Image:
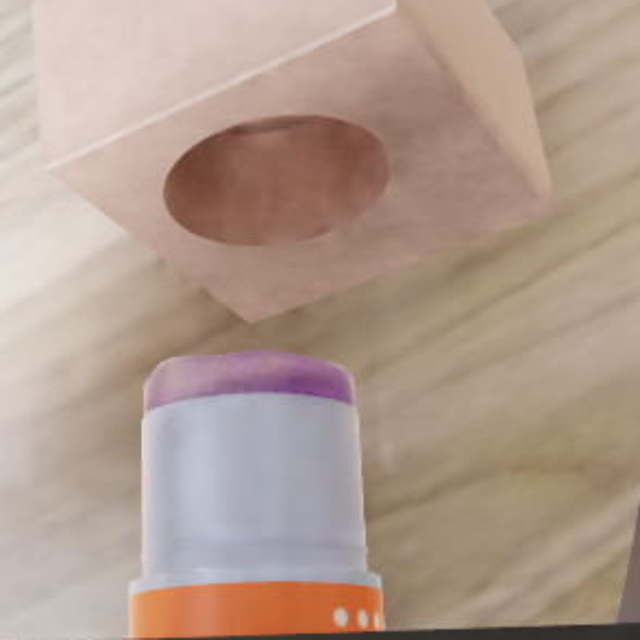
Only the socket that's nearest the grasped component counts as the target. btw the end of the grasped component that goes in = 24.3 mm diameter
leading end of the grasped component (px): [246, 369]
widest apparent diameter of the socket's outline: 230 px
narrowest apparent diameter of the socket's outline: 127 px
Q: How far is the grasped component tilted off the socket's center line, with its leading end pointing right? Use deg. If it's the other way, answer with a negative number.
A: 5
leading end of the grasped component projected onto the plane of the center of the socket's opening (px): [224, 188]
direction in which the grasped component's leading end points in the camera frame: [-0.02, -0.98, 0.22]
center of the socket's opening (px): [277, 184]
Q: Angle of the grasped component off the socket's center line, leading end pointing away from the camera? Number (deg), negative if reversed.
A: -12
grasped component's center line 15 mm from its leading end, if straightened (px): [262, 491]
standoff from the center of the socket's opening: 24 mm
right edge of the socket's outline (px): [391, 168]
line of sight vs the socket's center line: 57 degrees
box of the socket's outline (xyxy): [163, 115, 390, 245]
